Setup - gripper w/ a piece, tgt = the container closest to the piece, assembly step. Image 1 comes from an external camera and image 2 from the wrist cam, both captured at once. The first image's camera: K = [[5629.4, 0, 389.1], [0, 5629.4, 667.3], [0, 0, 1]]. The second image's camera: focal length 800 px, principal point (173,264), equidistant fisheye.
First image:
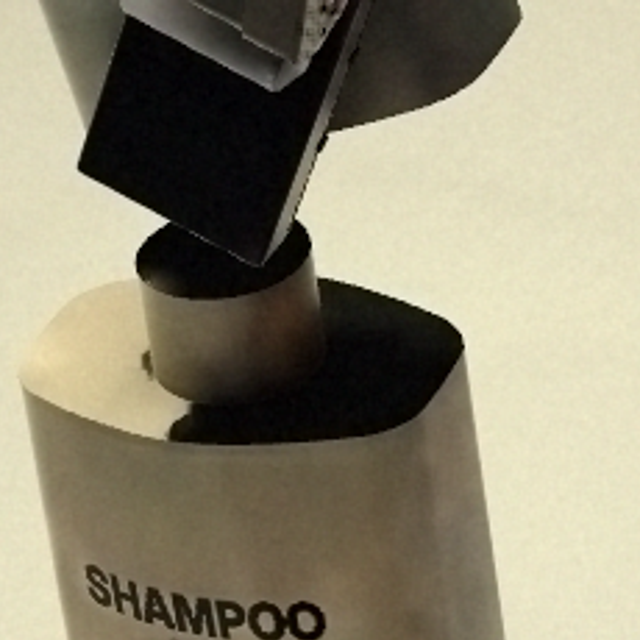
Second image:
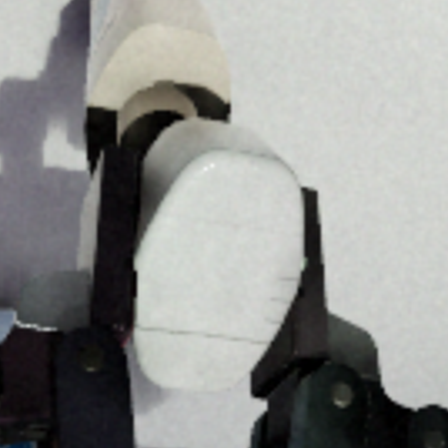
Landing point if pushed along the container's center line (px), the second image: (186,187)
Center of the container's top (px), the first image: (222,251)

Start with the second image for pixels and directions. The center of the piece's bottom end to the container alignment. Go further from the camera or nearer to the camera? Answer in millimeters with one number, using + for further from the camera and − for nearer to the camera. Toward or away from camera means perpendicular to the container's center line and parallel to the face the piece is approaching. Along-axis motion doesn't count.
-10.3

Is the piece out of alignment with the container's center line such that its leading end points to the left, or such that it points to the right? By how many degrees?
5° left

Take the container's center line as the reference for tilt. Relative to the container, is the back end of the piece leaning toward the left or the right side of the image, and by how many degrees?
Toward the right side, 5 degrees
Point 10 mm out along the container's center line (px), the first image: (208,167)
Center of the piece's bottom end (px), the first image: (300,70)

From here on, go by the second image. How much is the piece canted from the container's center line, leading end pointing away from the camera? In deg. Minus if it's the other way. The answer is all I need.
11

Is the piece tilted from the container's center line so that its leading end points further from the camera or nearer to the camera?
Further
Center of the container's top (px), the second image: (161,149)
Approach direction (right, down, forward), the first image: [0.12, 0.80, 0.58]
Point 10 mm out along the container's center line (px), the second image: (165,172)
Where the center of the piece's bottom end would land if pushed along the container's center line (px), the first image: (323,220)
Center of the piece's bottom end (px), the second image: (195,232)
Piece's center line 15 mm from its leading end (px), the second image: (209,263)
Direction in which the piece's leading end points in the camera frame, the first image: [0.30, 0.82, 0.49]
